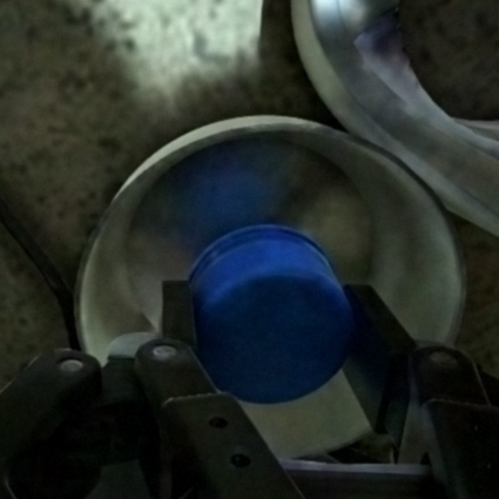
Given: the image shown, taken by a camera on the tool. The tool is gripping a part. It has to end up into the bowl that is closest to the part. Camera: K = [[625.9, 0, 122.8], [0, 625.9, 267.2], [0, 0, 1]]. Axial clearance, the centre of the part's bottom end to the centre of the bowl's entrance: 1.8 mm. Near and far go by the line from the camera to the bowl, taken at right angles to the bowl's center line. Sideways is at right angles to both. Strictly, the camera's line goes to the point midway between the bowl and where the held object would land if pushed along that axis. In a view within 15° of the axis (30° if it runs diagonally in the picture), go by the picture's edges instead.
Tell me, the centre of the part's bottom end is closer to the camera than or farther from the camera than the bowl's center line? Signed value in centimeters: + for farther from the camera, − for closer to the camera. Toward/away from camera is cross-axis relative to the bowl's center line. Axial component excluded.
-0.89

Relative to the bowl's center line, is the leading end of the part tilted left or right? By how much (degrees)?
0°
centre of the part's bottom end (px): [258, 293]
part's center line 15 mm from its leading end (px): [266, 320]
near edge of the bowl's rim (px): [211, 142]
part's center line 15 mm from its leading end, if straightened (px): [266, 319]
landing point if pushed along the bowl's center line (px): [257, 290]
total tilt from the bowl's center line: 0°
